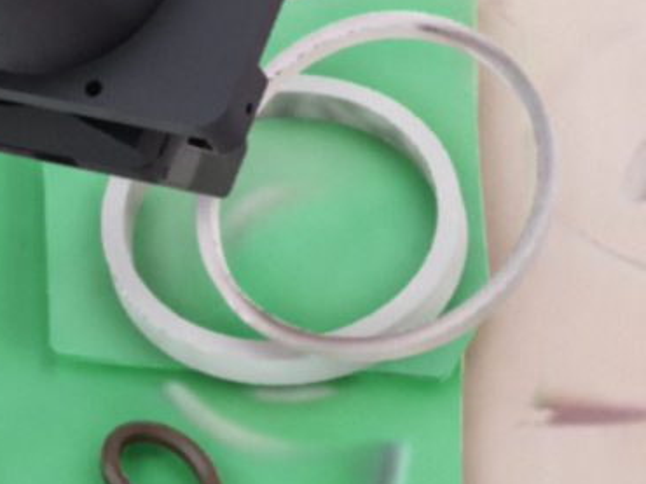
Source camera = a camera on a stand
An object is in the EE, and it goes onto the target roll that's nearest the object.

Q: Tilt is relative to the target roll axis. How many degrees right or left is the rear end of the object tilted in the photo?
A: 18° left.
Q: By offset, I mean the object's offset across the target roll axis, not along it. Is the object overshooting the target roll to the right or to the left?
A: right
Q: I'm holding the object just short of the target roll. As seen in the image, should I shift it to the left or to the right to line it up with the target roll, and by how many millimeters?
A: To the left, 24 mm
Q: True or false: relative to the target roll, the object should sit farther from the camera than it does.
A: True
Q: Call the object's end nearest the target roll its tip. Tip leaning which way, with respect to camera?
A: Away from the camera.
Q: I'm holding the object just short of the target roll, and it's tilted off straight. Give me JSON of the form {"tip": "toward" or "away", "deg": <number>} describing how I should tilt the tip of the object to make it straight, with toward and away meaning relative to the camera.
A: {"tip": "toward", "deg": 20}
